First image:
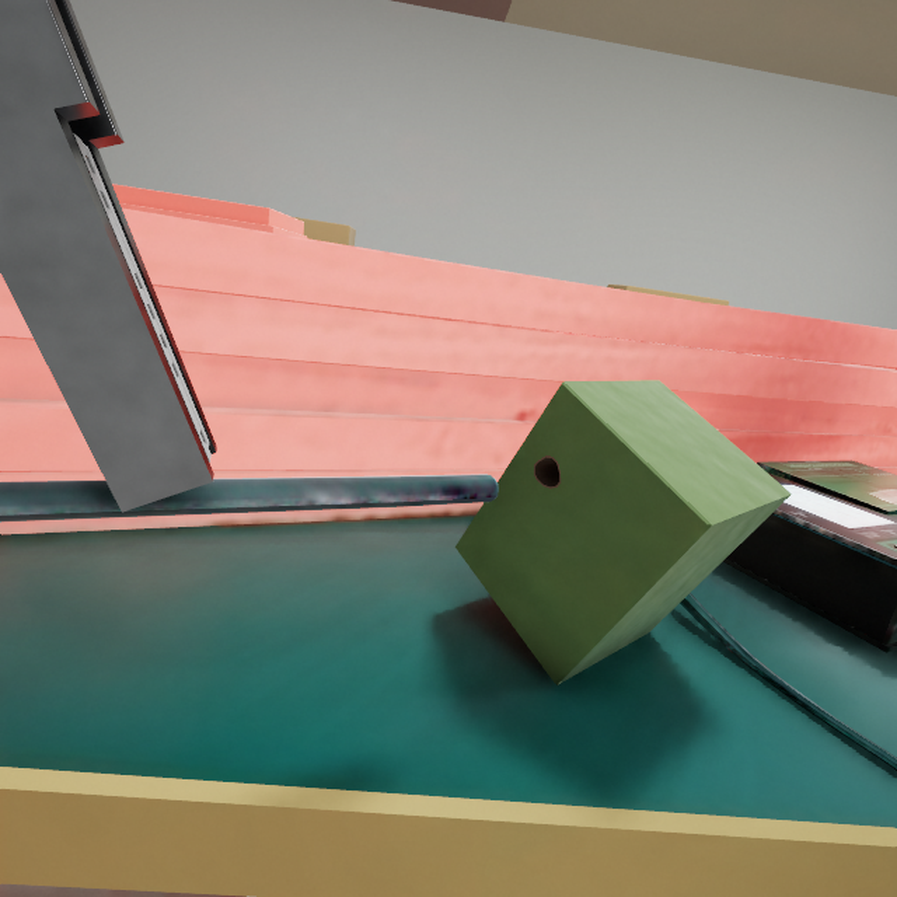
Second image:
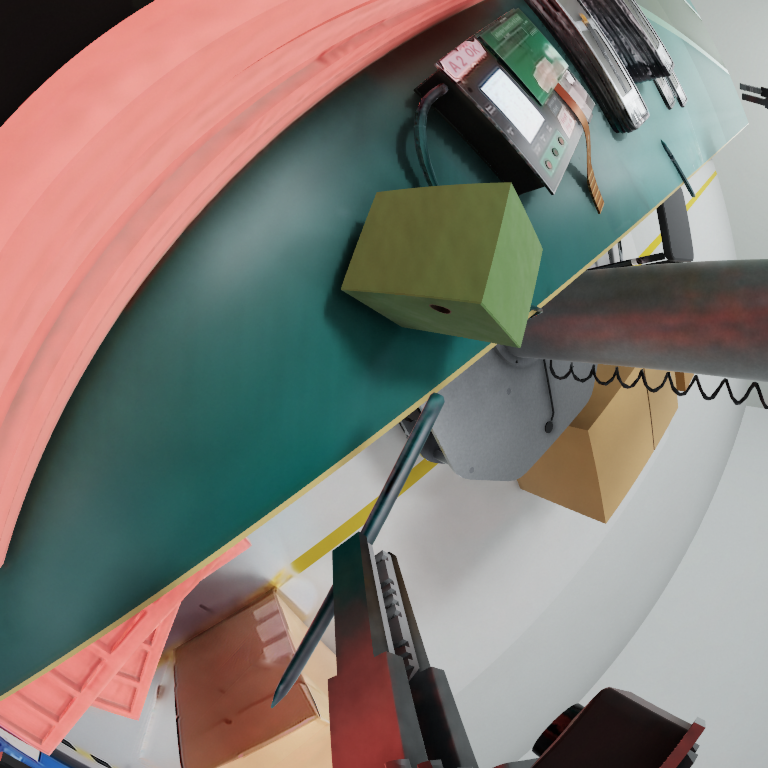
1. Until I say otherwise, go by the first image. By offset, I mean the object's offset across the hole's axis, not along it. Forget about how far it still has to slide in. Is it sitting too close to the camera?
Yes
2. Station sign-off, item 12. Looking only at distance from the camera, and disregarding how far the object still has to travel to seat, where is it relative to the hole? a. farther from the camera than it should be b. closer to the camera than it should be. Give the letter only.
b
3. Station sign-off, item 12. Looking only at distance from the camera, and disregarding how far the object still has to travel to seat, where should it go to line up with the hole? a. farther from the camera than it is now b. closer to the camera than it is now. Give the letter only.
a
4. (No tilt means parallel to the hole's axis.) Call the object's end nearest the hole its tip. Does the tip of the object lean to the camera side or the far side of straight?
It leans to the camera side, by 10°.
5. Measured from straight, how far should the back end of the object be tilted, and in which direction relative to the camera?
10°, toward the camera
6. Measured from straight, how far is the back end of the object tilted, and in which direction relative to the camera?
10°, away from the camera
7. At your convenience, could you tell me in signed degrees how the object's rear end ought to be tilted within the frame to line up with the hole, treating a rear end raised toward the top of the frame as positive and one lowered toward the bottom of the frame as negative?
-7°
